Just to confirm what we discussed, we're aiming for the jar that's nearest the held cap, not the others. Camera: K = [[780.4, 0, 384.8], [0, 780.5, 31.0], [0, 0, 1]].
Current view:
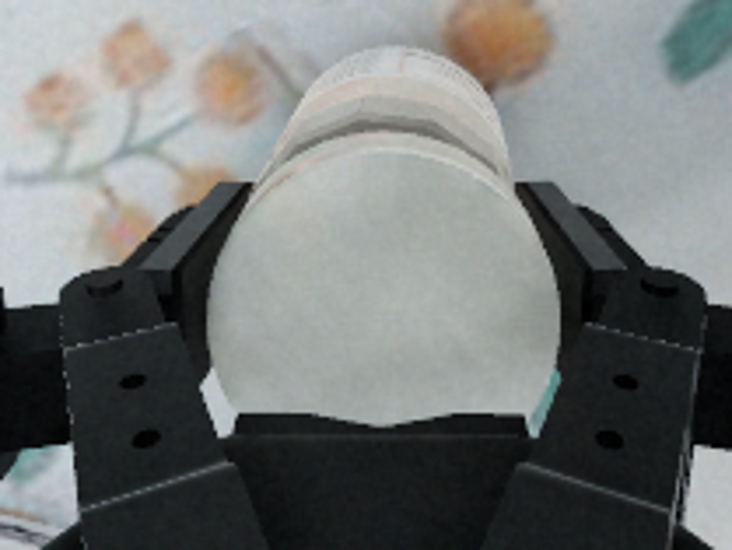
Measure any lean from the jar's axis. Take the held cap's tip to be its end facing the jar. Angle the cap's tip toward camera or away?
toward
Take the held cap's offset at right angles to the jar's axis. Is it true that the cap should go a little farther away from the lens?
No
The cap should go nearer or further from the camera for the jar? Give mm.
Nearer, 5.9 mm.
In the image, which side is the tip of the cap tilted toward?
Left
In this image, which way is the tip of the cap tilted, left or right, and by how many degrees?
Left, 2 degrees
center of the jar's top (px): [381, 246]
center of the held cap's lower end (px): [384, 291]
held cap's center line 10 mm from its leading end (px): [383, 318]
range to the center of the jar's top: 14.0 cm
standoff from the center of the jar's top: 4.2 mm
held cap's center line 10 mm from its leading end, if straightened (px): [379, 325]
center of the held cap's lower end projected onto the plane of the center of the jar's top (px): [385, 278]
